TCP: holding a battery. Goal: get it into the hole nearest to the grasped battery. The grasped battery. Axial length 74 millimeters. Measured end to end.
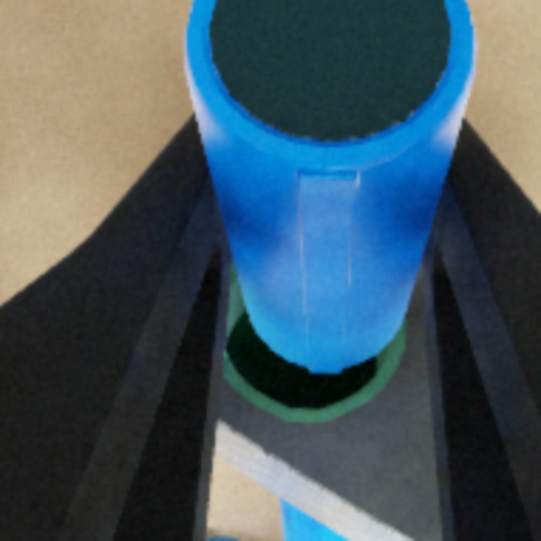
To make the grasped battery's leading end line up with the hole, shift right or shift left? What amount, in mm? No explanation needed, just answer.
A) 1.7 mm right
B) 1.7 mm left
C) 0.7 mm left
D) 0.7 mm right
B
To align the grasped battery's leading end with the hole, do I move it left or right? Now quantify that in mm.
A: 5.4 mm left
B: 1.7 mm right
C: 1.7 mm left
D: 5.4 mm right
C
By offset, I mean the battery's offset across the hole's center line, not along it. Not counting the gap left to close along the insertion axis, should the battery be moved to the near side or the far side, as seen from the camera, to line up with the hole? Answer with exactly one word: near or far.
near
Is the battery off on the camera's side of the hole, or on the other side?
the other side
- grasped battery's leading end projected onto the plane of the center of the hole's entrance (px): [325, 299]
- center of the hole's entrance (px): [307, 326]
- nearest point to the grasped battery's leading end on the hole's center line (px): [307, 323]
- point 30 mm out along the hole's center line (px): [320, 256]
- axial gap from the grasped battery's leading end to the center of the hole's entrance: 1.4 mm
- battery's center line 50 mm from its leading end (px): [328, 159]
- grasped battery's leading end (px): [326, 296]
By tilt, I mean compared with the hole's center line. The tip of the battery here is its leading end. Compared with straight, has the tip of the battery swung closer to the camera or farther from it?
farther
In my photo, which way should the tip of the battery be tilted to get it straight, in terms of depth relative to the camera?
Toward the camera
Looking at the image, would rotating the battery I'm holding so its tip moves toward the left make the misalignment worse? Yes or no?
No
